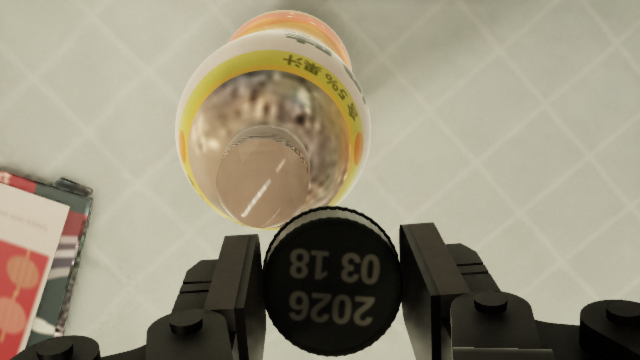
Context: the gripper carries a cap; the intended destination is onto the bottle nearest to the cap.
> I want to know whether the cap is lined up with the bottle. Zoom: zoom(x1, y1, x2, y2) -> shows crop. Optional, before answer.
zoom(160, 0, 520, 360)
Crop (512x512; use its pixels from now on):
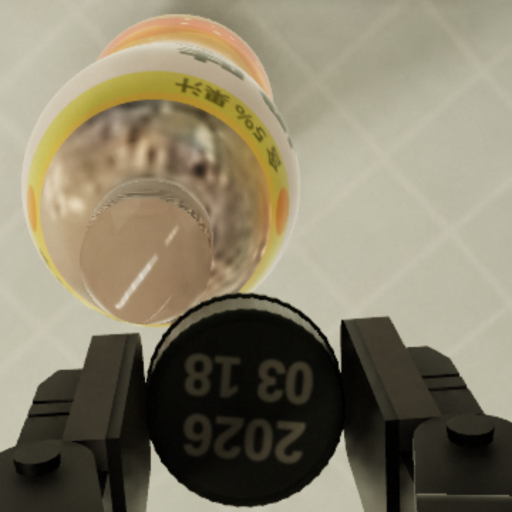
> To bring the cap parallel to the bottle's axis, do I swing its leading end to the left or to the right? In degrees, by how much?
Left, 1.2 degrees
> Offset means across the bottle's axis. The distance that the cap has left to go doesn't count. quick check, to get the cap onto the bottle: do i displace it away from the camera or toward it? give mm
toward the camera, 8.1 mm
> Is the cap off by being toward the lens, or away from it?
Away from the lens, 8.1 mm.
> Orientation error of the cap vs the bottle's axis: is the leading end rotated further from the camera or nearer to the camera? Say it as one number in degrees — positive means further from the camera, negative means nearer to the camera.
13.4
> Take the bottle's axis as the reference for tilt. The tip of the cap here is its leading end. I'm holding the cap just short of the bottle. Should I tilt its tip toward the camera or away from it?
Toward the camera.
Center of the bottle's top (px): (145, 262)
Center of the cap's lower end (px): (243, 389)
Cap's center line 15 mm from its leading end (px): (246, 407)
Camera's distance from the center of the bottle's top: 20.3 cm
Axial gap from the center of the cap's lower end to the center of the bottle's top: 3.85 cm
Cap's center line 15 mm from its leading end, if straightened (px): (246, 430)
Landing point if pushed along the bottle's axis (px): (237, 308)
